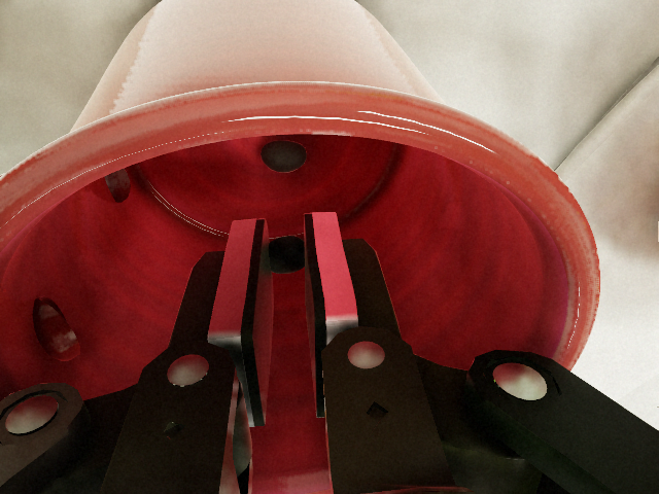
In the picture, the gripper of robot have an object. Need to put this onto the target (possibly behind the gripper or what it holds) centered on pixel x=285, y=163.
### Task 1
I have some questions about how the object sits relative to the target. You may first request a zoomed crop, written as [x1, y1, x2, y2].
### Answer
[210, 130, 380, 300]
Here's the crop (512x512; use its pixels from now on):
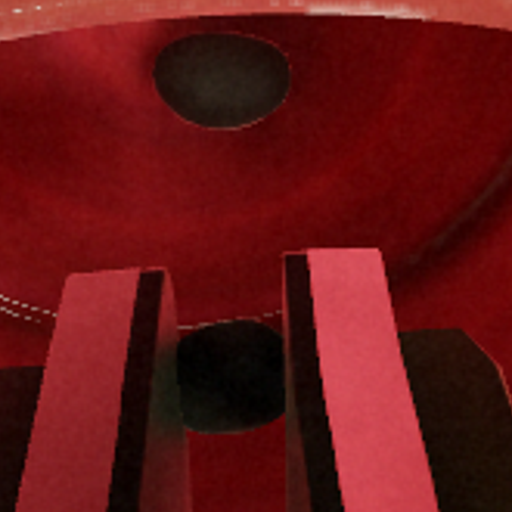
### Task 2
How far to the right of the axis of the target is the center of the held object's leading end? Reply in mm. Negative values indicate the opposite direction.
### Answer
-2.5
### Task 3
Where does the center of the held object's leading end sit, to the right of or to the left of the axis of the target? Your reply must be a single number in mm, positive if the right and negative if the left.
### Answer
-2.5
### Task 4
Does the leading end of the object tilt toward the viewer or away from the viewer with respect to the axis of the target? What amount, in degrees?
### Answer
2 degrees toward
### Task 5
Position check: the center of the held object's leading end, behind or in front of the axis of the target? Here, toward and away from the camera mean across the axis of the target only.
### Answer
Behind
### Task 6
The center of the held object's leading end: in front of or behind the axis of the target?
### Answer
Behind
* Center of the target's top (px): [227, 100]
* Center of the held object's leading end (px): [229, 358]
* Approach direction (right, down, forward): [-0.14, -0.65, 0.75]
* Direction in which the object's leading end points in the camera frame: [-0.14, -0.67, 0.73]
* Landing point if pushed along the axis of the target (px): [202, 124]
